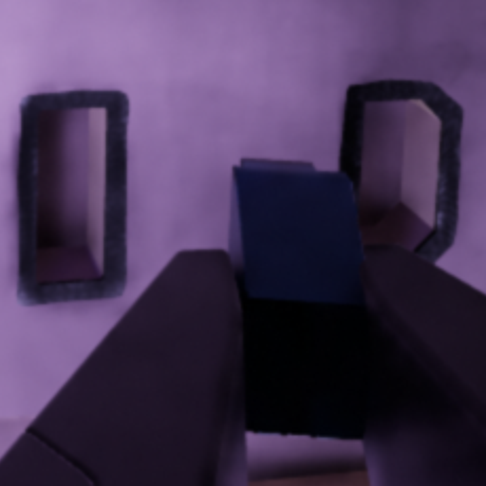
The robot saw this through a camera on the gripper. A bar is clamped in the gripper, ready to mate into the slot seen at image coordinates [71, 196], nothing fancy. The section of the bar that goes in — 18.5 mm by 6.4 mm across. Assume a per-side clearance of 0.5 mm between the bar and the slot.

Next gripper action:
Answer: Tilt the bar's rear end 14° to the right and 7° toward the bottom of the picture, pivoting on its leading end. Roll it 2° anticlockwise, as seen from its rear end. Move the bar 14 mm to the left and 2 mm toward the bottom of the picture. Then push it straight in.
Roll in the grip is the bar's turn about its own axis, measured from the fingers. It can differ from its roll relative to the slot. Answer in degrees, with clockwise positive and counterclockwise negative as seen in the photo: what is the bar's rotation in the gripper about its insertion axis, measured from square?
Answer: +6°
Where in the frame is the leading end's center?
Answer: (270, 261)
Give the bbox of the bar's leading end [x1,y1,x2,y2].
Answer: [229, 157, 312, 364]
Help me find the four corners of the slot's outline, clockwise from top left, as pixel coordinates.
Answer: (37, 109), (108, 106), (105, 281), (35, 286)
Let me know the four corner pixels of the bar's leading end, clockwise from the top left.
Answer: (240, 157), (312, 162), (300, 364), (229, 359)
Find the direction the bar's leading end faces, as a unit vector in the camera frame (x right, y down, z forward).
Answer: [0.06, -0.06, 1.00]
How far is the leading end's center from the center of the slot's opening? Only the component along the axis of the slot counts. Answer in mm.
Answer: 23 mm
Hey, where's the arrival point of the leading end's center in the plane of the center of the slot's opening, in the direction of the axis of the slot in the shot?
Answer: (198, 171)
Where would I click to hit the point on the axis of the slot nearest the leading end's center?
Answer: (121, 292)
